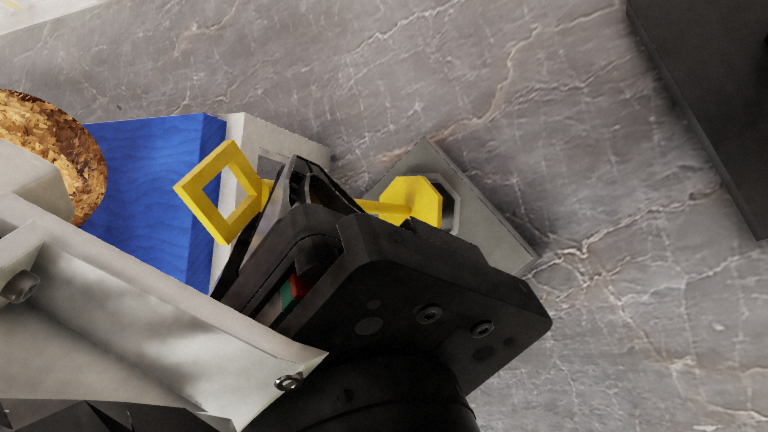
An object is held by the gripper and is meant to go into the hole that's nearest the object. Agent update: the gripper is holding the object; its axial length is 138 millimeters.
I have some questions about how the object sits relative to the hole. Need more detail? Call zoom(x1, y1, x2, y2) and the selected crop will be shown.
zoom(180, 40, 510, 370)
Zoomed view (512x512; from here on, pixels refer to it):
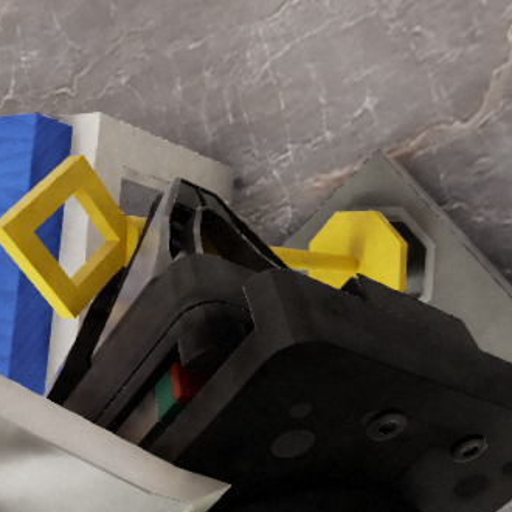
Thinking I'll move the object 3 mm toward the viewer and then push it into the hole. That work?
No. Swing the object's rear end 5° toward the top of the picture and 7° toward the viewer, pivoting on its leading end. Then make that move, and guide it straight in.
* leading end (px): (359, 265)
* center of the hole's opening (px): (372, 269)
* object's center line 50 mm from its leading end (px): (272, 256)
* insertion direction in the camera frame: [0.45, 0.10, 0.89]
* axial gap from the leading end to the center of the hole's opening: 5 mm
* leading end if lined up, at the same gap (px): (367, 267)
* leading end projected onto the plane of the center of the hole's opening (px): (364, 267)
